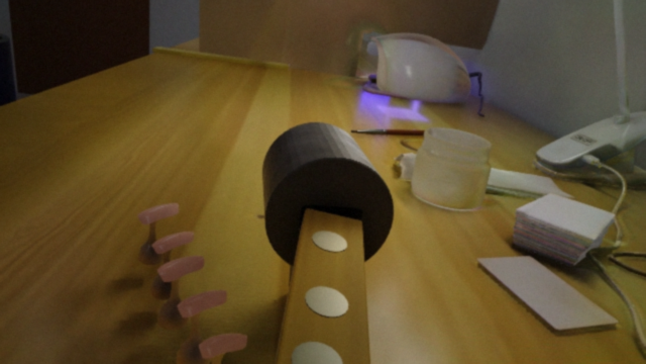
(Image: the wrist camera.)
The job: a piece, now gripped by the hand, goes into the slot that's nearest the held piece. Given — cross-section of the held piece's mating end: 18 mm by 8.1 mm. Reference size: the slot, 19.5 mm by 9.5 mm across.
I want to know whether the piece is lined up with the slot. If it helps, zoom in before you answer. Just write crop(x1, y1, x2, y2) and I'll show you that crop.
crop(230, 144, 450, 364)
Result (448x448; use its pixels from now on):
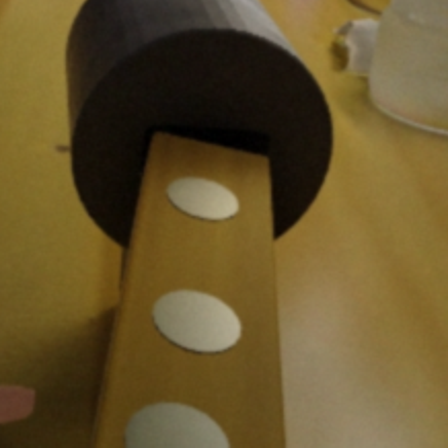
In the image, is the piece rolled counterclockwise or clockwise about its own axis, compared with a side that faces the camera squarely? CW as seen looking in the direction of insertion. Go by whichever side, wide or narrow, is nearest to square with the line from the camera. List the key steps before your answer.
Across its leading end, its midline runs from (148, 150) to (263, 177)
Square to the camera, that would run from (147, 159) to (265, 168)
So it's rolled about 10° clockwise
=> clockwise
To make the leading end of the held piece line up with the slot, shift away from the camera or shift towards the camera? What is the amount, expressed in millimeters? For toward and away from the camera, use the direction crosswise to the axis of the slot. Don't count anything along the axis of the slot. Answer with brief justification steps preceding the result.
Leading end at (206, 163), slot at (205, 155)
Gap along the axis ≈ 2.3 mm
Pushed straight in, it lands at (204, 156)
Its miss has a component of 1.1 px away from the camera
Scale that way ≈ 5.71 px/mm
Offset = 1.1 / 5.71 = 0.2 mm
=> towards, 0.2 mm
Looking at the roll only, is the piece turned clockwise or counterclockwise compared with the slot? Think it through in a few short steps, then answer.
Across its leading end, its midline runs from (148, 150) to (263, 177)
Matched to the slot, that would run from (147, 155) to (265, 172)
So it's rolled about 5° clockwise
=> clockwise
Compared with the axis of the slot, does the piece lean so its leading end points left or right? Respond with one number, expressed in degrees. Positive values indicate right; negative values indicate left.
11
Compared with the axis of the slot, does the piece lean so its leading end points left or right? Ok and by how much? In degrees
right, 11°
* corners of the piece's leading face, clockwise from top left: (154, 128), (270, 155), (257, 198), (143, 172)
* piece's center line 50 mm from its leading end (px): (188, 404)
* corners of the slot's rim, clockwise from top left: (146, 123), (271, 131), (261, 185), (139, 179)
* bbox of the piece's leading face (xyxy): [143, 128, 270, 198]
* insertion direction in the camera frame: [-0.15, -0.38, 0.91]
